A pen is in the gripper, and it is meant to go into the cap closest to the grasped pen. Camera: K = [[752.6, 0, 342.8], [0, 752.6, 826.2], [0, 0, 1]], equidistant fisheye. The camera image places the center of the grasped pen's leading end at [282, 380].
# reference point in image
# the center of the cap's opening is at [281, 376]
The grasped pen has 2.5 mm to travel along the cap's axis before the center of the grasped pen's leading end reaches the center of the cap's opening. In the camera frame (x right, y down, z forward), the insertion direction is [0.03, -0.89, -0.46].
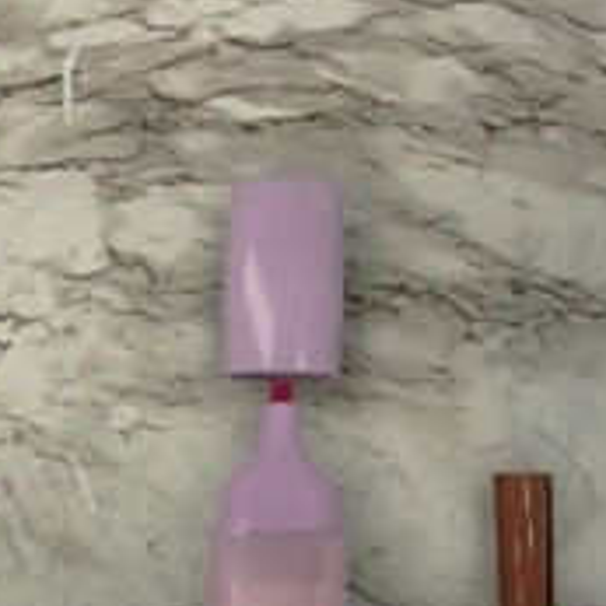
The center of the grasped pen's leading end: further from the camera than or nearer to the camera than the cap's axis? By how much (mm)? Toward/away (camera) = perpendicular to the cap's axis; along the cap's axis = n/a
Can't tell exactly from this view: probably between 26.0 mm nearer and 0.0 mm. I'd look again from closer, or from another side.
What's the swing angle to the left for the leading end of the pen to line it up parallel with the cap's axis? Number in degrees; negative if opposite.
0
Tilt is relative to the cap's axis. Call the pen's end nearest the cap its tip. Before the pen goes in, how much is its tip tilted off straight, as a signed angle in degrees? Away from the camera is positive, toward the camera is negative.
+13°
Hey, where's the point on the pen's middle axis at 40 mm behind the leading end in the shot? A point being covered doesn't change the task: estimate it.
[277, 584]
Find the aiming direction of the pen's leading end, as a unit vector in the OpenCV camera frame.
[0.02, -0.97, -0.26]
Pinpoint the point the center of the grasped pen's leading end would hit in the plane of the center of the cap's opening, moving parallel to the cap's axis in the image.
[282, 367]
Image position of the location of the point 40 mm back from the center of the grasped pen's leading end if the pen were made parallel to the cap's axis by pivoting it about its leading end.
[278, 582]
